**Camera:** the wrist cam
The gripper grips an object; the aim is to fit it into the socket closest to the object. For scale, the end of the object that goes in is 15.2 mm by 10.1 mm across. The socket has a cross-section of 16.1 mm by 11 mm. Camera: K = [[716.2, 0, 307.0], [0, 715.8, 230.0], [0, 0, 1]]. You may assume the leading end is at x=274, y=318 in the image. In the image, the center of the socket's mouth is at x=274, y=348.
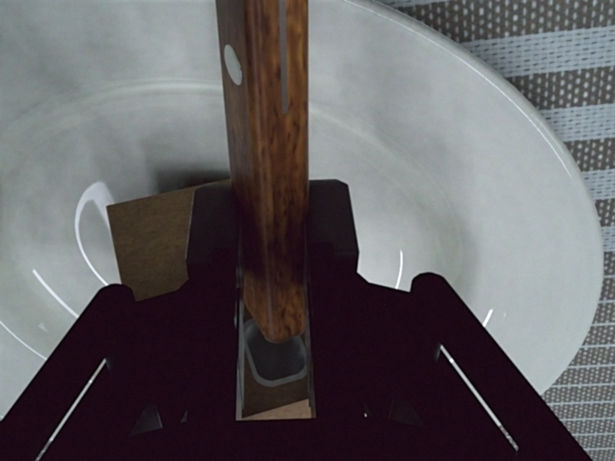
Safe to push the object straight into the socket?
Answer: Not yet. Turn the object 10° clockwise, as seen from its rear end. Move the object 2.0 mm away from the camera. Then push it straight in.

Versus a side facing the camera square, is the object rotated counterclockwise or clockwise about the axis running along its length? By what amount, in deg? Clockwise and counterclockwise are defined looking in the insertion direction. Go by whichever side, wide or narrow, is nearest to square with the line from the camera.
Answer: 25° counterclockwise

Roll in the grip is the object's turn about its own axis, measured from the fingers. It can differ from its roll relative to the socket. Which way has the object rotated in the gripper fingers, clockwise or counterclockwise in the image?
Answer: Counterclockwise

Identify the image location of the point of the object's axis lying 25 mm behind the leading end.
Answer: x=271, y=237

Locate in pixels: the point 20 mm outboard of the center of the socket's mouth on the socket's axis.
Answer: x=271, y=291

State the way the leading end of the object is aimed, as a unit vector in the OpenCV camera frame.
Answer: [-0.01, 0.69, 0.73]

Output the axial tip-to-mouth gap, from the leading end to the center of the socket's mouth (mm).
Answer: 13.4

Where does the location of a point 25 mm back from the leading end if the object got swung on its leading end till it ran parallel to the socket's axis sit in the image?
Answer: x=270, y=236

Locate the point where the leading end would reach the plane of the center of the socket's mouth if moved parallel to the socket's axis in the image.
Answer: x=276, y=355
